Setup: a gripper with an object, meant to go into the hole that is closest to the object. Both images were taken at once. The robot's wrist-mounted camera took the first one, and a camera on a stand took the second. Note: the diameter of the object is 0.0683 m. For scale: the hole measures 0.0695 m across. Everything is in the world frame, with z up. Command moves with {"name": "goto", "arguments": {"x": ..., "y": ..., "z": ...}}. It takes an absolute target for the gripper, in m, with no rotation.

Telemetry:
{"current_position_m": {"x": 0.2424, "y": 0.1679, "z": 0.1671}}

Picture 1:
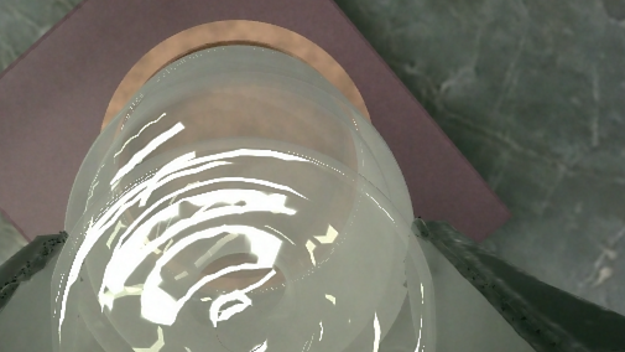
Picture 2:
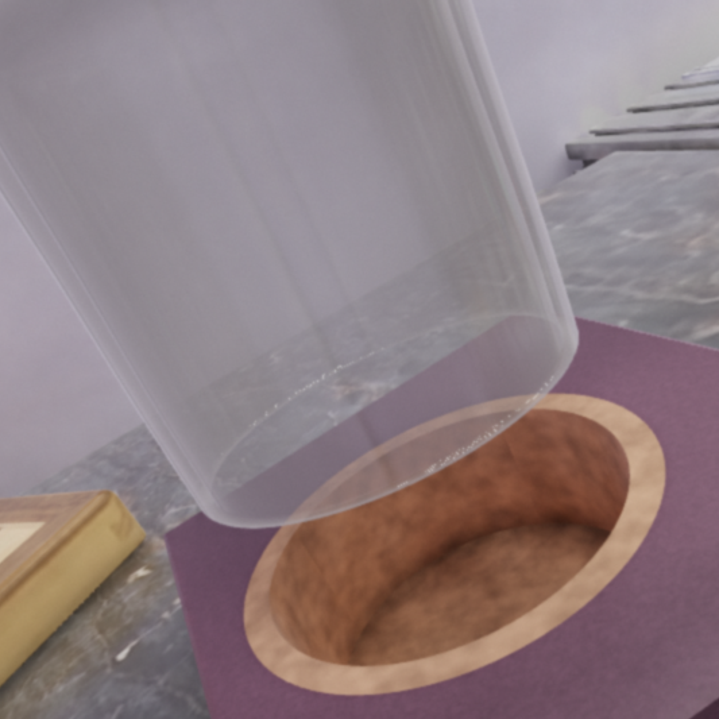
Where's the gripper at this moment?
{"x": 0.2424, "y": 0.1679, "z": 0.1671}
